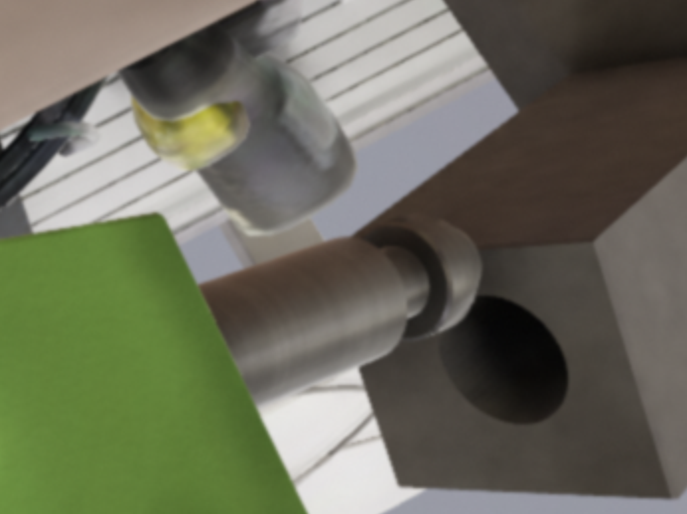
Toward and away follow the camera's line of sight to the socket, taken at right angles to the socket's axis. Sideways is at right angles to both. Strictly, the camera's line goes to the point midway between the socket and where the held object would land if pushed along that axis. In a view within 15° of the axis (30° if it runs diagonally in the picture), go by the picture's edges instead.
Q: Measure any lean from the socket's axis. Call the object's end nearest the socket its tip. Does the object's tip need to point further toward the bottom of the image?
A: No
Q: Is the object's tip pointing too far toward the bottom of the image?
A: Yes
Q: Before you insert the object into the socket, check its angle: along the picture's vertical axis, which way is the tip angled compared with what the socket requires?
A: Down
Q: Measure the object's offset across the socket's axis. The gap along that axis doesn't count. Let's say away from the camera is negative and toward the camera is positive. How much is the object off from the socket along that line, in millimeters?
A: +7.4 mm
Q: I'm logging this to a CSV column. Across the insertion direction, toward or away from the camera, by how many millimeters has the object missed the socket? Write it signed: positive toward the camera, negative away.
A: 7.4
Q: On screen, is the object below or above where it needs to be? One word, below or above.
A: above
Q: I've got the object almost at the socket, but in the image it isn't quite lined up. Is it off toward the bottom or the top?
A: top
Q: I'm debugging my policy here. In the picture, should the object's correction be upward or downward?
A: Downward
